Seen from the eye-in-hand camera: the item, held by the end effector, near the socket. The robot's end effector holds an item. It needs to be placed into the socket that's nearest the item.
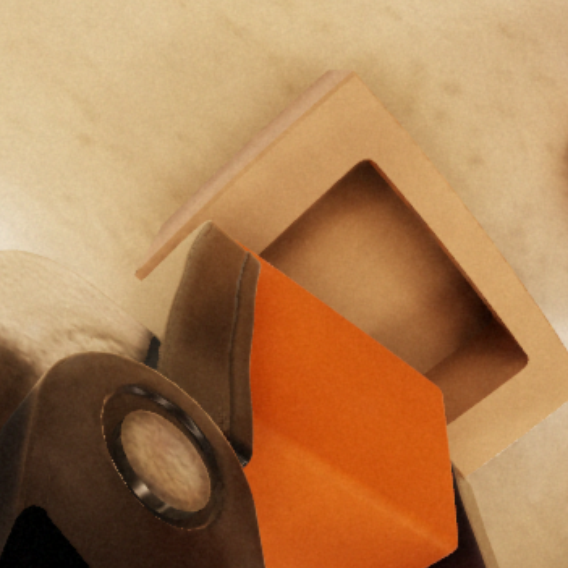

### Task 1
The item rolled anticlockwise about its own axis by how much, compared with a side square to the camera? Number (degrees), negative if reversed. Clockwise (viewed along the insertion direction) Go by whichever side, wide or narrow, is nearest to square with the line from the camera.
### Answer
-32
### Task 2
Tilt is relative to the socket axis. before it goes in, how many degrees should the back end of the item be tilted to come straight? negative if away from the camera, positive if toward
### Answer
+5°
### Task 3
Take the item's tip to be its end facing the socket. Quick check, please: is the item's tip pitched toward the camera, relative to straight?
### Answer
Yes
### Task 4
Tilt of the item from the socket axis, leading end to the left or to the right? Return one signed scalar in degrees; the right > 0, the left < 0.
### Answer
+10
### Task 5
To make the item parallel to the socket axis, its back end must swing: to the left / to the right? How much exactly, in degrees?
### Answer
10 degrees right
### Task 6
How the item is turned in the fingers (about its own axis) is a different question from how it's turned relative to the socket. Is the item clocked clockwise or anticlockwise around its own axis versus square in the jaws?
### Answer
Anticlockwise
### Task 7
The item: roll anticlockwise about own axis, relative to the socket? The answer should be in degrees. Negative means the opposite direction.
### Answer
+10
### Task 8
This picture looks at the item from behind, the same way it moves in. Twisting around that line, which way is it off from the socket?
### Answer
Counterclockwise.
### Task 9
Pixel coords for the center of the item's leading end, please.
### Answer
(300,359)
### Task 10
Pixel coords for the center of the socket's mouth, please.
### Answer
(397,318)
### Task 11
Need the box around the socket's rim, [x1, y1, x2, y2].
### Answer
[236, 154, 532, 449]
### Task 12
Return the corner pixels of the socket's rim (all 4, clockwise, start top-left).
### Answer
(236,271), (368,154), (532,361), (416,449)
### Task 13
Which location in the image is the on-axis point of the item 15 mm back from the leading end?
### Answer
(290,432)
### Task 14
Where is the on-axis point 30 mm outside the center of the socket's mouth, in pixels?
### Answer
(458,439)
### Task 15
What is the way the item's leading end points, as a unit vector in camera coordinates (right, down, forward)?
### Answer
[0.12, -0.59, 0.80]
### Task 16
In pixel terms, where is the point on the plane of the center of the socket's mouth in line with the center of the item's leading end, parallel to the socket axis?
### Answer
(298,347)
